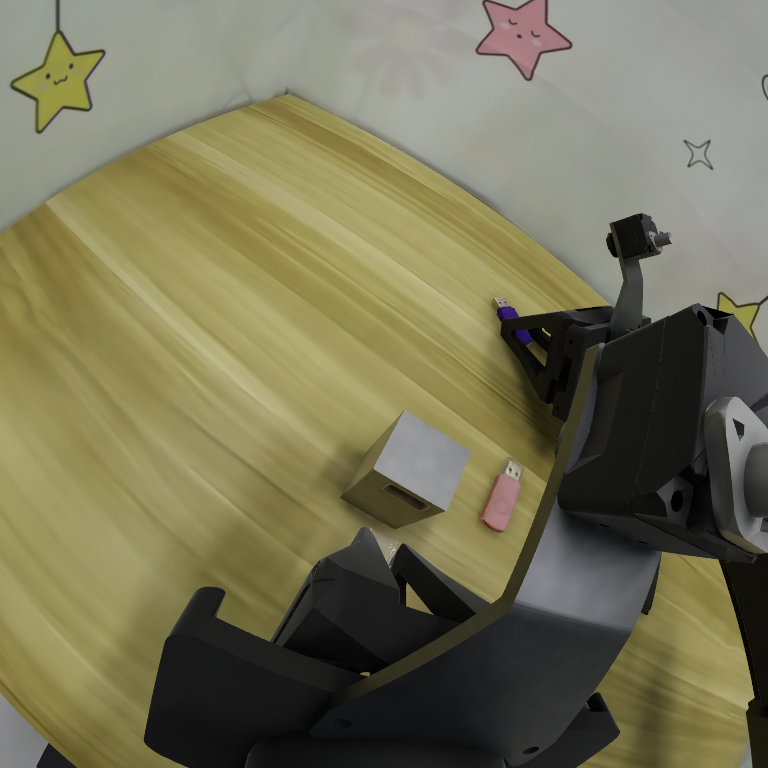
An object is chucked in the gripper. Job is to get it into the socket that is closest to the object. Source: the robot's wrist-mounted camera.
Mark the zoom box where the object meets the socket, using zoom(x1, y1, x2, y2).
zoom(330, 450, 460, 580)
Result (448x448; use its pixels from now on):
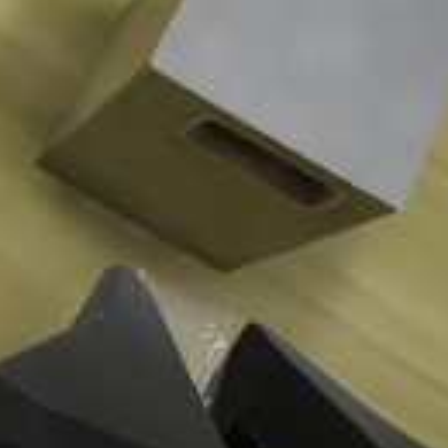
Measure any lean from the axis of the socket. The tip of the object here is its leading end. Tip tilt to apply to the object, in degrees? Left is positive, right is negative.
-7°
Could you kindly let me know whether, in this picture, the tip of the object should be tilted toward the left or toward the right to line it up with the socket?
The tip should be tilted toward the right.
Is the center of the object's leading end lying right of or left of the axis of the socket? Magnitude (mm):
Left, 2.2 mm
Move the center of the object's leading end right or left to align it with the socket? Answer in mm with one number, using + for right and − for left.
2.2
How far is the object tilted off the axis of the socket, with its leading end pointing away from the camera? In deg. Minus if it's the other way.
2
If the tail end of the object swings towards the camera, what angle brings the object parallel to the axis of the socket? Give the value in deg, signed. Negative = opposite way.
-2
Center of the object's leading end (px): [178, 294]
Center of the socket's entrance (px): [261, 165]
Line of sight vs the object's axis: 75°
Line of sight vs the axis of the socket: 70°
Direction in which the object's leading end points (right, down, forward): [0.31, -0.75, 0.58]
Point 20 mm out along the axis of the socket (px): [196, 298]
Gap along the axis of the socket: 21.0 mm
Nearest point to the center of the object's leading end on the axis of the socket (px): [192, 305]
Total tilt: 8°
